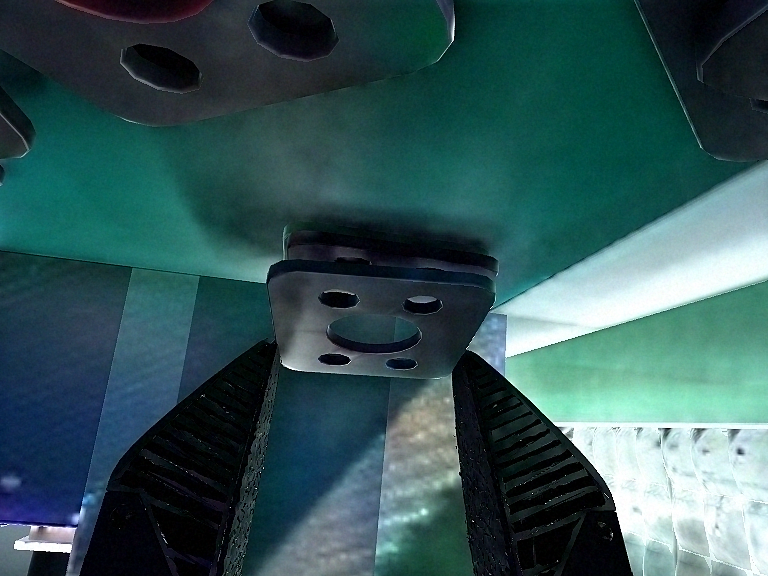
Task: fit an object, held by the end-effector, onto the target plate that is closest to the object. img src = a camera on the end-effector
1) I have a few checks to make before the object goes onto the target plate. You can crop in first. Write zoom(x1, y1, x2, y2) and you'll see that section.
zoom(160, 70, 630, 540)
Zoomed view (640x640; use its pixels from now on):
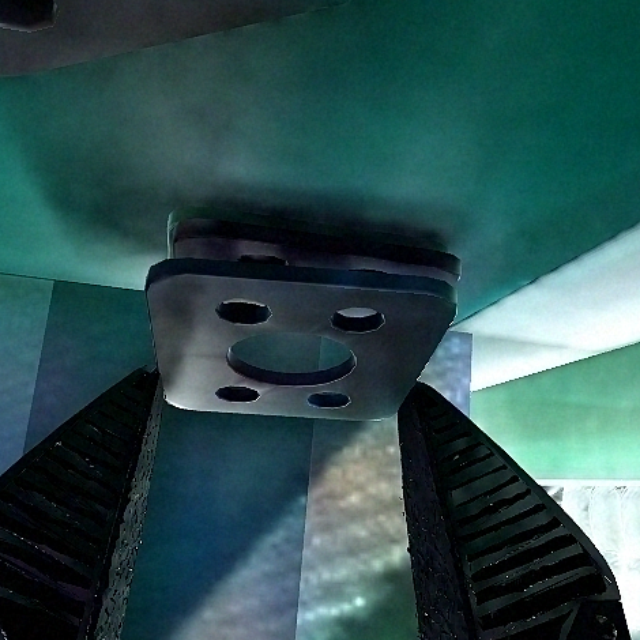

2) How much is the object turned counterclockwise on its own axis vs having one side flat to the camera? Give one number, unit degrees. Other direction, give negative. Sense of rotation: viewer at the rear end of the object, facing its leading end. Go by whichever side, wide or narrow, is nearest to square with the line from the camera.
-4

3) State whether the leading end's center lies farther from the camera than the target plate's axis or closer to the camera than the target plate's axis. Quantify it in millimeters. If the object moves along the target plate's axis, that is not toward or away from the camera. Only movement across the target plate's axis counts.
7.1 mm closer

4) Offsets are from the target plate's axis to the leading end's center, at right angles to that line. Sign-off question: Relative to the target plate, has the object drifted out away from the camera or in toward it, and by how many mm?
In toward the camera, 7.1 mm

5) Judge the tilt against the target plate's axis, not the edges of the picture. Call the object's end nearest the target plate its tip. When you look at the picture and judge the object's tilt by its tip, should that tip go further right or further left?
The tip should go further right.

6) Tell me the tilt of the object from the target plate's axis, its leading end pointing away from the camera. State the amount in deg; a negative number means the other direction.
+15

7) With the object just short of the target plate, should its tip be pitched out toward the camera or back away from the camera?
Out toward the camera

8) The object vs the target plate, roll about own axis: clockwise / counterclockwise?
counterclockwise

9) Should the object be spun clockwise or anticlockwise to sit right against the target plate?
clockwise

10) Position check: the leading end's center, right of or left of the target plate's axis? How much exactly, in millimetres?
0.6 mm left

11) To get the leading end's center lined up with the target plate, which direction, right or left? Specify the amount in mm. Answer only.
0.6 mm right

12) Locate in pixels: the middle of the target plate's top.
(299, 293)

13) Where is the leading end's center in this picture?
(291, 347)

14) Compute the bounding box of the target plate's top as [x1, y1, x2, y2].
[169, 229, 476, 335]

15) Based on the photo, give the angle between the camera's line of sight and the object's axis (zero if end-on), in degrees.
64

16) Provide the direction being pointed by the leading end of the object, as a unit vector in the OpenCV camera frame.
[0.03, -0.87, 0.50]

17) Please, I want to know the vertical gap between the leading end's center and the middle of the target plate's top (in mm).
12.6

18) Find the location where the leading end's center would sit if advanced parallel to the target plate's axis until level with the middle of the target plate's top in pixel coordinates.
(297, 284)
